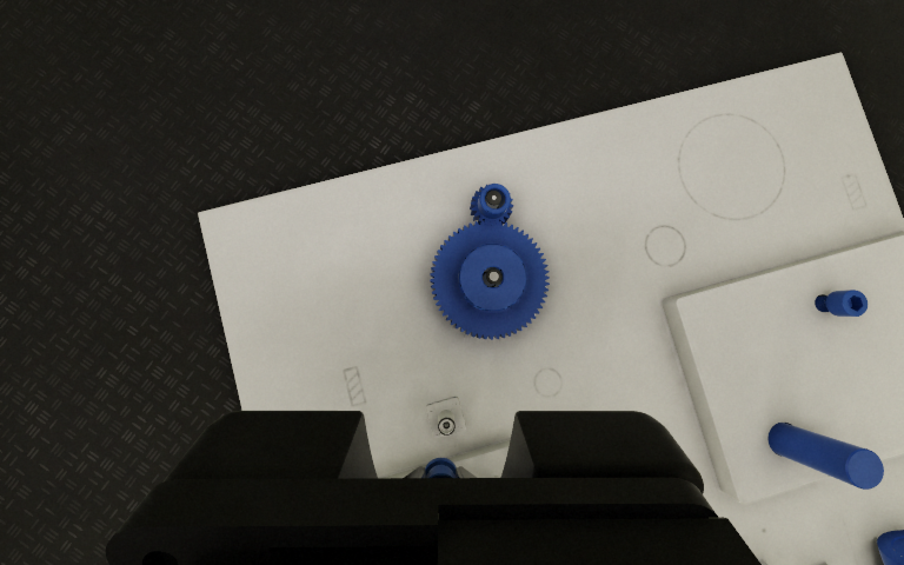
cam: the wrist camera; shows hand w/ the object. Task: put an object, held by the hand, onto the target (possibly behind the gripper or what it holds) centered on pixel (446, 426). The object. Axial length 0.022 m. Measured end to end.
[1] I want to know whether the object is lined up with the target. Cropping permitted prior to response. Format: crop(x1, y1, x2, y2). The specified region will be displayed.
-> crop(370, 390, 500, 520)
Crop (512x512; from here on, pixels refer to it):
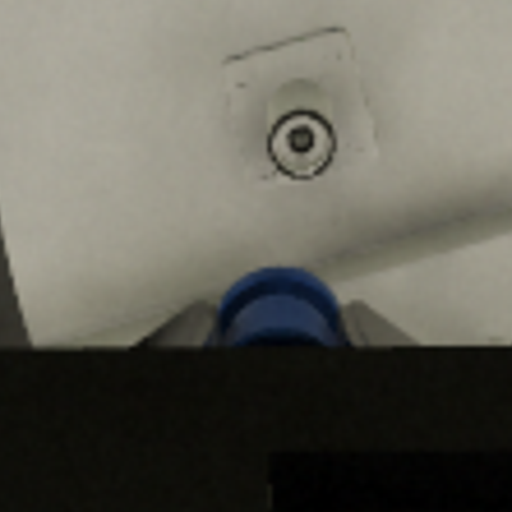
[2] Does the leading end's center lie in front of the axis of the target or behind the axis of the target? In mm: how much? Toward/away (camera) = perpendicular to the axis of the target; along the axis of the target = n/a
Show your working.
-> Leading end at [278, 334], target at [301, 145]
Gap along the axis ≈ 21.9 mm
Pushed straight on, it lands at [278, 256]
Its miss has a component of 110.1 px away from the viewer
Scale that way ≈ 8.43 px/mm
Offset = 110.1 / 8.43 = 13.1 mm
Answer: 13.1 mm behind
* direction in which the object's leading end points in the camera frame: [-0.03, 0.10, 0.99]
